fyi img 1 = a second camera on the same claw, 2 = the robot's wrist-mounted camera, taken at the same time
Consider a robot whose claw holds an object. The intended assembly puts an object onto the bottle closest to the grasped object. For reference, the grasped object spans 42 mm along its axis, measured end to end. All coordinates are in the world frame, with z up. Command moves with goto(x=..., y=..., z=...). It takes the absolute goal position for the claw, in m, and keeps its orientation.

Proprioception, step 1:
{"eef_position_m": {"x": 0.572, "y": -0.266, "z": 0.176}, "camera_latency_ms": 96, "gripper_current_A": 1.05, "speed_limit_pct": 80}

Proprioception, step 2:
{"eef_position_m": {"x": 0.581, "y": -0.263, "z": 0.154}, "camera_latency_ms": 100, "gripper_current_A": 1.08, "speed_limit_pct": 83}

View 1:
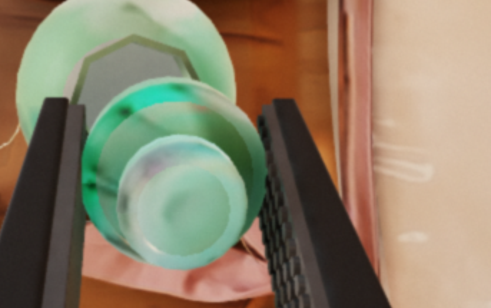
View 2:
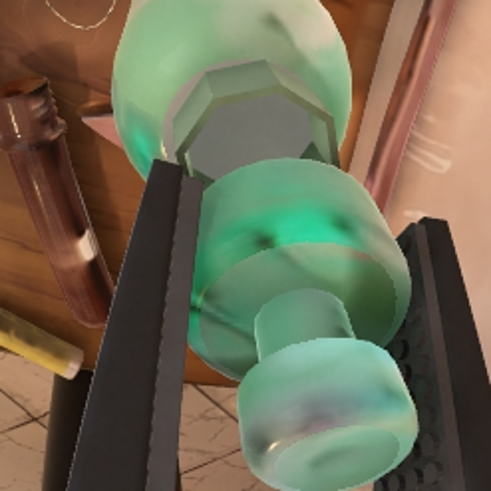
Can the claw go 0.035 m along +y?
goto(x=0.581, y=-0.228, z=0.154)
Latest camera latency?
100 ms
